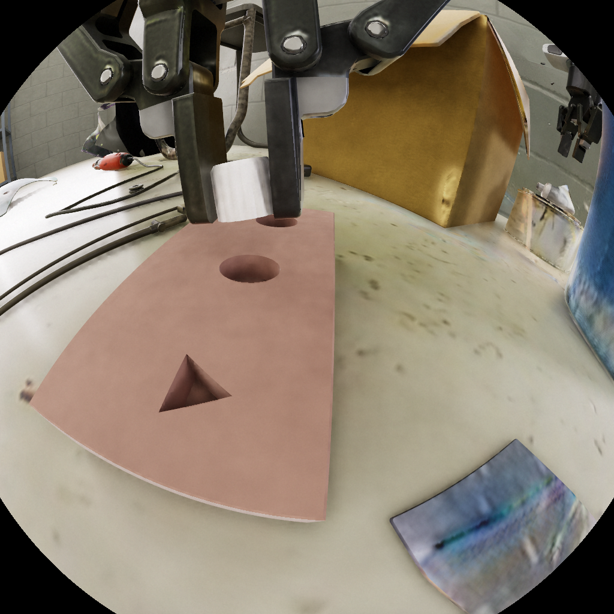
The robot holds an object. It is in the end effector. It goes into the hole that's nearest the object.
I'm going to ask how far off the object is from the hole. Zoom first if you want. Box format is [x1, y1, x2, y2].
[150, 130, 380, 360]
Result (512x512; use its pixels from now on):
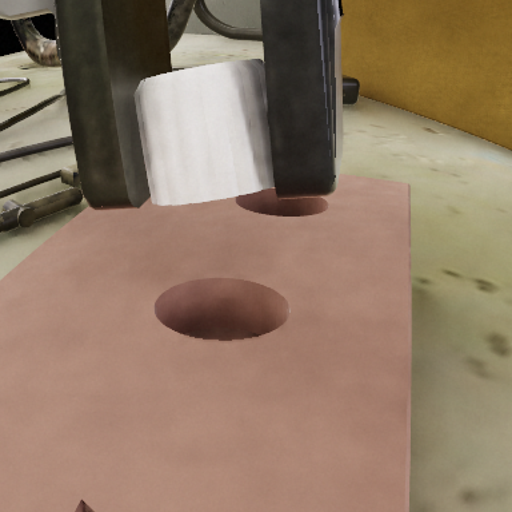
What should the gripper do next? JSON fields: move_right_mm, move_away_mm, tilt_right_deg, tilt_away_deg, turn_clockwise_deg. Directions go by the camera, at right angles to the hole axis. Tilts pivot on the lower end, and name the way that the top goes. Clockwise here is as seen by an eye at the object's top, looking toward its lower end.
{"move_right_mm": 0.0, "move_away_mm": 0.3, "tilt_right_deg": 10, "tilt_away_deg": -9, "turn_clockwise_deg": 0}
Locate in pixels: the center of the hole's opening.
(221, 306)
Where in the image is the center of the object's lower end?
(220, 187)
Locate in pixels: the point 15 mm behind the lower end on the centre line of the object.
(202, 75)
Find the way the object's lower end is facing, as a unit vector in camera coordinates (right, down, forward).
[0.09, 0.83, 0.54]
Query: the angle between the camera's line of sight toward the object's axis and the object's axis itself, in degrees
80 deg
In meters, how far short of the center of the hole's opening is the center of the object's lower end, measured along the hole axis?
0.018 m
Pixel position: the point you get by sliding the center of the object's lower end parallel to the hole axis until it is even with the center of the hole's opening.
(221, 307)
